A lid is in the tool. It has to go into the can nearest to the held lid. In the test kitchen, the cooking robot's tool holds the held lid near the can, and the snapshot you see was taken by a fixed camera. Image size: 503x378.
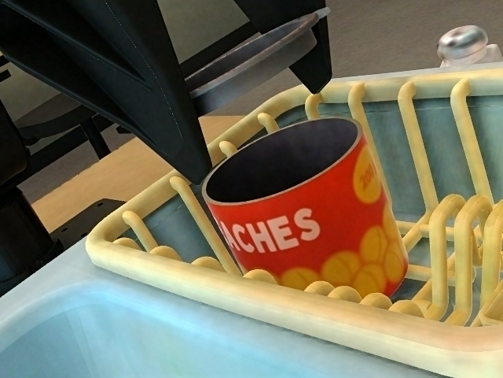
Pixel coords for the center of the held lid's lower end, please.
[242, 82]
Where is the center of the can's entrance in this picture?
[280, 158]
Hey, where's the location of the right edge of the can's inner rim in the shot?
[356, 125]
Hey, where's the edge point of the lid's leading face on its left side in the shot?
[170, 123]
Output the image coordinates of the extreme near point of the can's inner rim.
[294, 189]
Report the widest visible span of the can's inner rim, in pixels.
164 px
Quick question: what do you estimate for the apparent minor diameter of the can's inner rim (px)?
59 px
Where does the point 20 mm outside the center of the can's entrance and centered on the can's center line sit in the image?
[259, 109]
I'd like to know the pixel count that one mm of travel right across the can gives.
2.8
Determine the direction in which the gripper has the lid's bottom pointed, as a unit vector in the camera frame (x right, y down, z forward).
[0.48, 0.83, 0.27]
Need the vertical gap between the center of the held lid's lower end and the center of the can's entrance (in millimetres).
30 mm
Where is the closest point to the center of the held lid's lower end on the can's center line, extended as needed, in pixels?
[247, 82]
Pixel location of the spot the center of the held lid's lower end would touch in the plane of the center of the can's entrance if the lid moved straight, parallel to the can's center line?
[275, 158]
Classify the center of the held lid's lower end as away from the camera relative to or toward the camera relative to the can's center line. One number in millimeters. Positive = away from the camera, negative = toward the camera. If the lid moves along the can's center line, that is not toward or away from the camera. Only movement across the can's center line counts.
+2
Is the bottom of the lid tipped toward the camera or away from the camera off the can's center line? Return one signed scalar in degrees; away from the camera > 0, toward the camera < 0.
-7
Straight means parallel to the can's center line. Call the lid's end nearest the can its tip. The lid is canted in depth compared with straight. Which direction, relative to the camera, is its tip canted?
Toward the camera
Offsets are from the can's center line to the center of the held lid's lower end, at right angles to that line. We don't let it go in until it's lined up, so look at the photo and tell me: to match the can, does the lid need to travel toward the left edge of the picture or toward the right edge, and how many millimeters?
Toward the right edge, 2 mm
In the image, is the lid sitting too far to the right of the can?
No
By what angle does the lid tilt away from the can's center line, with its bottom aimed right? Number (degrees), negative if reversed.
+5
